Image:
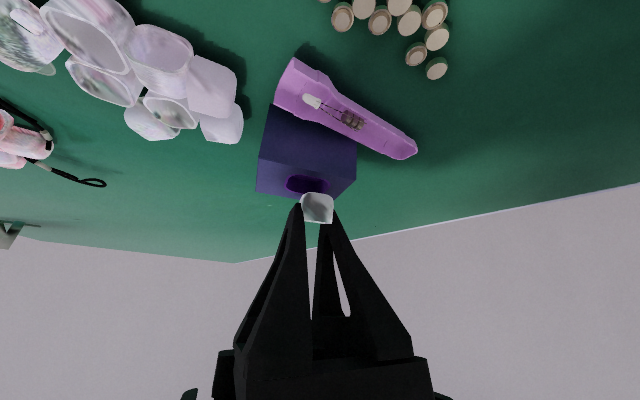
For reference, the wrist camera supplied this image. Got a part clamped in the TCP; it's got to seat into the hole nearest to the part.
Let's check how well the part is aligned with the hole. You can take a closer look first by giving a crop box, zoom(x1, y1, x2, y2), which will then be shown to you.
zoom(250, 140, 360, 250)
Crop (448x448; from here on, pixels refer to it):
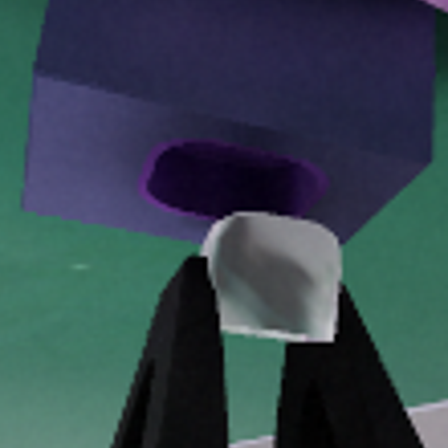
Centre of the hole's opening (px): (230, 187)
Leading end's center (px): (274, 223)
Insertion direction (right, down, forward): [0.07, -0.92, 0.38]
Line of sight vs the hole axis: 64 degrees
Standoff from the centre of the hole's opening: 2.4 mm
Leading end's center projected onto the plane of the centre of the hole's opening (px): (275, 209)
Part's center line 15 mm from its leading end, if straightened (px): (266, 319)

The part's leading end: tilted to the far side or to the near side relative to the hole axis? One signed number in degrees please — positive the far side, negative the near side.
-13

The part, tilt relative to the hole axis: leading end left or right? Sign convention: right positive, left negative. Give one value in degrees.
2

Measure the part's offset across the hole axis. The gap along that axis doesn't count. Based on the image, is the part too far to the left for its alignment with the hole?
No

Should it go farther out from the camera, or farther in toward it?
Farther in toward the camera, 6.1 mm.

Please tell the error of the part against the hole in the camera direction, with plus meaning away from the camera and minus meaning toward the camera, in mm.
+6.1 mm
